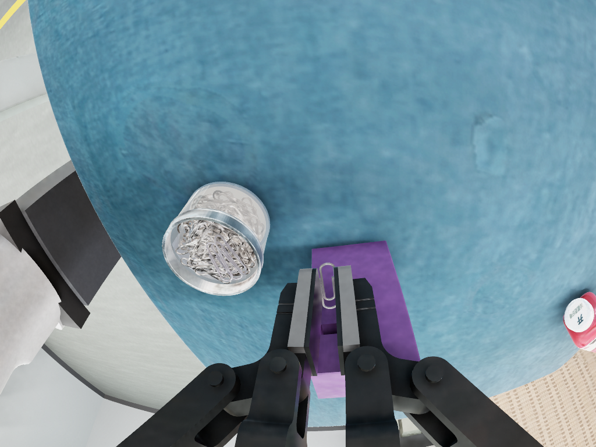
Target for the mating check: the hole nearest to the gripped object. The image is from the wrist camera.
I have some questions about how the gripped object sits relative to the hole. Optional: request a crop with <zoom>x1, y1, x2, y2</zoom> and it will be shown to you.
<zoom>270, 240, 370, 340</zoom>
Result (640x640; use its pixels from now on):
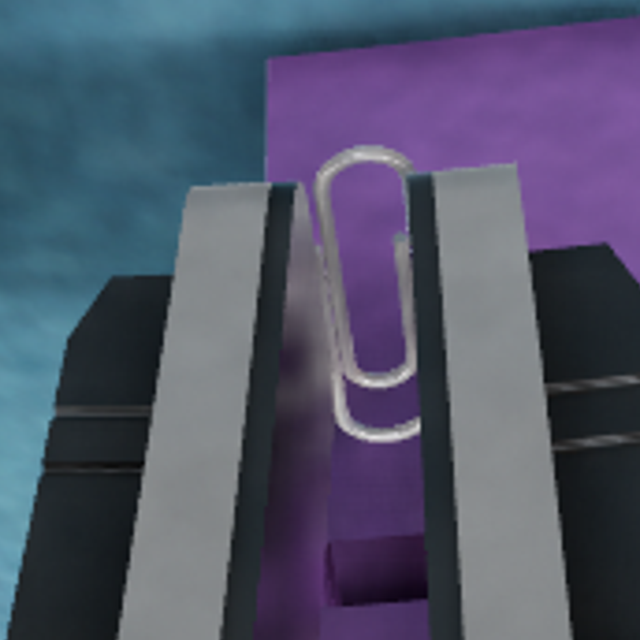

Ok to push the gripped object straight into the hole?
No. Twist the gripped object 3° clockwise, as seen from its tail end. Then slide it straight in.
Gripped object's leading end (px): (391, 438)
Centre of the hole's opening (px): (401, 568)
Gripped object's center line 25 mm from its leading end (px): (358, 194)
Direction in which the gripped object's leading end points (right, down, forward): [0.16, 0.82, 0.55]
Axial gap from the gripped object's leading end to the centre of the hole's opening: 16 mm
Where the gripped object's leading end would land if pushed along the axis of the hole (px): (408, 560)
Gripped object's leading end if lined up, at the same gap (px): (384, 446)
